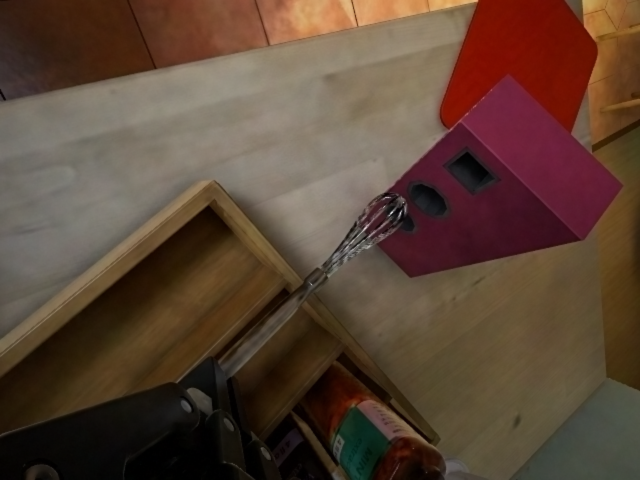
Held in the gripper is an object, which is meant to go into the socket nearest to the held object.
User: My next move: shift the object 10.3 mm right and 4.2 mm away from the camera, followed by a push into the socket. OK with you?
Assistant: Yes. It's already straight, so go ahead.
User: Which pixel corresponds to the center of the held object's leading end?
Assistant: [401, 198]
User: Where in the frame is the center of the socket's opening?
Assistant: [428, 200]
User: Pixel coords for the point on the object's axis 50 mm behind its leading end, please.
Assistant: [331, 266]
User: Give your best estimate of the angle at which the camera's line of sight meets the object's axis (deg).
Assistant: 62°
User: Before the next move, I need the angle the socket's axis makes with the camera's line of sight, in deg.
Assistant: 59°
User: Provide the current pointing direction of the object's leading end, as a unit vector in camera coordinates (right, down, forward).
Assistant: [0.71, -0.66, 0.24]
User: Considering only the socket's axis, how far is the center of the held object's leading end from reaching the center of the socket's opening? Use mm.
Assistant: 11.7 mm
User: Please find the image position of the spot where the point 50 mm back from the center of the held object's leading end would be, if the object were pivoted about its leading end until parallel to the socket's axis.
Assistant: [333, 268]
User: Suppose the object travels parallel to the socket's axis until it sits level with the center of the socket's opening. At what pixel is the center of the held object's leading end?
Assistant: [415, 183]
